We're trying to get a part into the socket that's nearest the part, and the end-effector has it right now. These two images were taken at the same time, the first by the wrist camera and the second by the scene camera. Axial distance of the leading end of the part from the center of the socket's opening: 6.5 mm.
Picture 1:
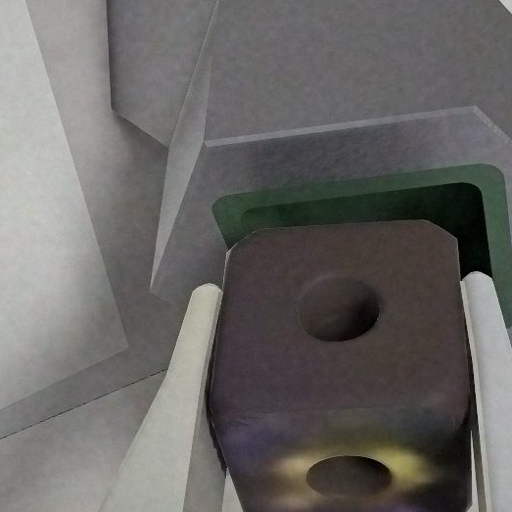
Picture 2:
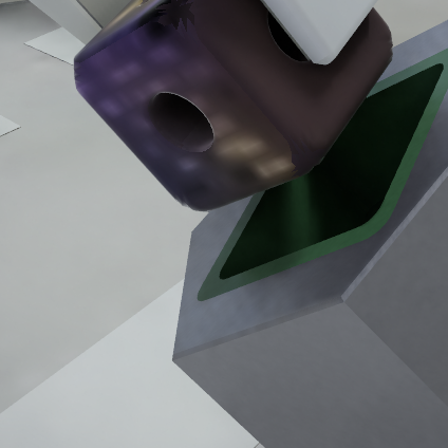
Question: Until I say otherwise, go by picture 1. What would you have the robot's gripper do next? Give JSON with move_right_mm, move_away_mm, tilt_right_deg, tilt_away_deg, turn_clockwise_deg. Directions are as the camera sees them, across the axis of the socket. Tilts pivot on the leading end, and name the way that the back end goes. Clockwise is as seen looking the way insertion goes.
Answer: {"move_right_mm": 4.2, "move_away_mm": 3.3, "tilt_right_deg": 1, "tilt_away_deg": 4, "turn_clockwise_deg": -5}

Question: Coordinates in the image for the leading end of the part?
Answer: [350, 289]

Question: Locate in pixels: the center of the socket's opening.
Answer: [376, 268]

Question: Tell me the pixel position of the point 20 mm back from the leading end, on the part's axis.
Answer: [349, 393]

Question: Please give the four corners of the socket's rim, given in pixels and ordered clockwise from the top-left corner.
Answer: [235, 210], [480, 179], [498, 319], [290, 342]

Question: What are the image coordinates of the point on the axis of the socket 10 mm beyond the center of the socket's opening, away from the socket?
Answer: [377, 318]

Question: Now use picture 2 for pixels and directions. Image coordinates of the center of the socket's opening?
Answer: [332, 169]

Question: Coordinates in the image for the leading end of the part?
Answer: [300, 133]

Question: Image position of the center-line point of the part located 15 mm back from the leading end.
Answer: [243, 67]

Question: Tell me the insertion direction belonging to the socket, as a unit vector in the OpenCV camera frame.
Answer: [0.65, 0.72, 0.26]

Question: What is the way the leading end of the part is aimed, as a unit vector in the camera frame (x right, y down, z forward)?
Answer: [0.62, 0.76, 0.21]

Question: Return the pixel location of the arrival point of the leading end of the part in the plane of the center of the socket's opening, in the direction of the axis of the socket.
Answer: [326, 160]

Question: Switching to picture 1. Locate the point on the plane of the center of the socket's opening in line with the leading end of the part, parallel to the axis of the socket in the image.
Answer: [350, 257]

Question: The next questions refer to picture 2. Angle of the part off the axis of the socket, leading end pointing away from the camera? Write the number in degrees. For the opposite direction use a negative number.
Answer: -2.7

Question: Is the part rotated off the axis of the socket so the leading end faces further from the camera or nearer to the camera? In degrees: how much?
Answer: 2.7° nearer
